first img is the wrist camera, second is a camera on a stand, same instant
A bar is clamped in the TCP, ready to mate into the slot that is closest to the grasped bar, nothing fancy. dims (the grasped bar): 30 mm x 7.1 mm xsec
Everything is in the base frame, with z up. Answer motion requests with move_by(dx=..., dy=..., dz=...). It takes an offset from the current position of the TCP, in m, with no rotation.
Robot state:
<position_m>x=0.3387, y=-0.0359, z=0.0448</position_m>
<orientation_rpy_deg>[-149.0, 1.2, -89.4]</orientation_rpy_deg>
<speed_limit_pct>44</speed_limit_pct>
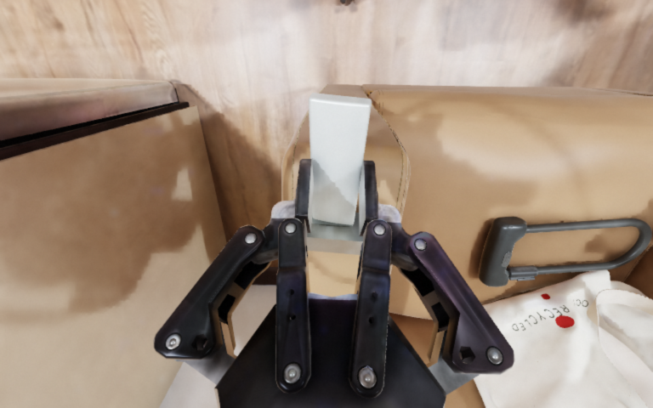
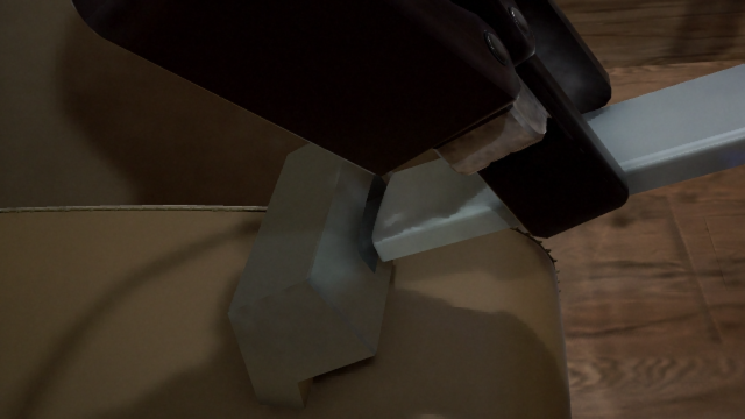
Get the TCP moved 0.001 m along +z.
move_by(dx=0.0000, dy=0.0000, dz=0.0010)
